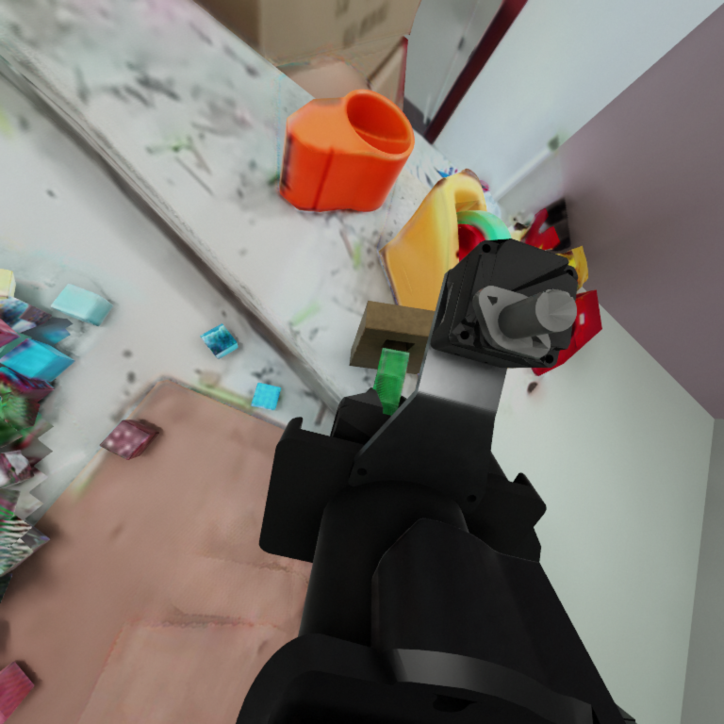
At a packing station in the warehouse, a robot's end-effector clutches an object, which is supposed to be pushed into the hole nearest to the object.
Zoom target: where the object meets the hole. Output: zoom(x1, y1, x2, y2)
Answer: zoom(320, 320, 440, 440)
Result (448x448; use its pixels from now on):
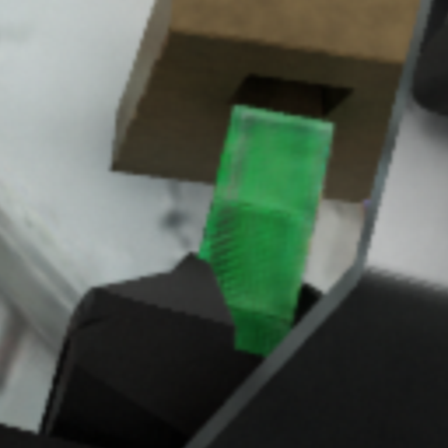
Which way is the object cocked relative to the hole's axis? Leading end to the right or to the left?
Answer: right
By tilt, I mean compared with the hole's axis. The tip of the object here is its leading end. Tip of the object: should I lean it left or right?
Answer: Left.
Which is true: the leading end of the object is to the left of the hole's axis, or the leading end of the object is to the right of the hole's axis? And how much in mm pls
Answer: 0.3 mm left
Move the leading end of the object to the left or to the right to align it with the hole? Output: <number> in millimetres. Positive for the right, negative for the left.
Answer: 0.3
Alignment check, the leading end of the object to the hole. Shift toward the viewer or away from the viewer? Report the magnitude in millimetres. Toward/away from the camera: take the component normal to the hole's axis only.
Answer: Hard to tell from this view: somewhere between 17.0 mm toward and 7.0 mm toward. A closer look or another angle would help.
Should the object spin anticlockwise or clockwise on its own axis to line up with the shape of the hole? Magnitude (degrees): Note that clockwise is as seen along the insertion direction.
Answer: 16° clockwise
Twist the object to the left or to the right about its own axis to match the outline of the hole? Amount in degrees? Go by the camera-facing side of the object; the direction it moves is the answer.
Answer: 16° right
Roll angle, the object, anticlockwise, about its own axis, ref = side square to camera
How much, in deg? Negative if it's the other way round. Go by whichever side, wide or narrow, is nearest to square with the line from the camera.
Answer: 5
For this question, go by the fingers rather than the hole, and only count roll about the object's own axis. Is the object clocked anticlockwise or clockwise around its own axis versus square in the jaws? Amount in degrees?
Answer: 16° anticlockwise
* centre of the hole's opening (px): [288, 97]
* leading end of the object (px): [284, 127]
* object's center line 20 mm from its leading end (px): [264, 219]
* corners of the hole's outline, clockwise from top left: [248, 73], [356, 89], [323, 117], [225, 104]
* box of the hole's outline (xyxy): [225, 73, 356, 117]
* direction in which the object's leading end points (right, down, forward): [0.24, -0.94, 0.23]
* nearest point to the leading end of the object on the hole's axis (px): [286, 115]
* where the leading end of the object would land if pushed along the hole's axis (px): [286, 110]
